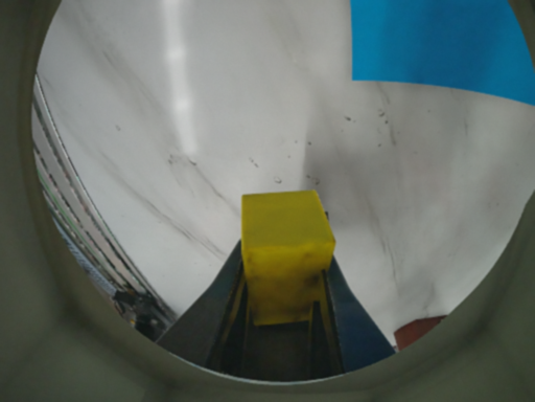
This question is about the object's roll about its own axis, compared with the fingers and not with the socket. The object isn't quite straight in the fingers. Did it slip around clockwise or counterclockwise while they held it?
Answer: It slipped around counterclockwise, 9 degrees.
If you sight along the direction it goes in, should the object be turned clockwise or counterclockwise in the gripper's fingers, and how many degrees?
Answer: Clockwise, 9 degrees
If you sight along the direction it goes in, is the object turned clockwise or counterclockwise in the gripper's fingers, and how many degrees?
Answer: Counterclockwise, 9 degrees
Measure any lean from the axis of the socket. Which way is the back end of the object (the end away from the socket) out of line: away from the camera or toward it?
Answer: Away from the camera
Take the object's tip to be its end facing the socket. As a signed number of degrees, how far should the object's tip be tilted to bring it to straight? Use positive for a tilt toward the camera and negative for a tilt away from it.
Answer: -7°
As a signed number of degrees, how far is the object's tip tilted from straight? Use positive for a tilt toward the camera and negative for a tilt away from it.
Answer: +7°
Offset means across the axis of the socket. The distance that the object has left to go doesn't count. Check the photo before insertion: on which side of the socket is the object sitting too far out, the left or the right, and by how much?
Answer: The left, 4.4 mm
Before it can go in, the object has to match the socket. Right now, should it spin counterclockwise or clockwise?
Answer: clockwise
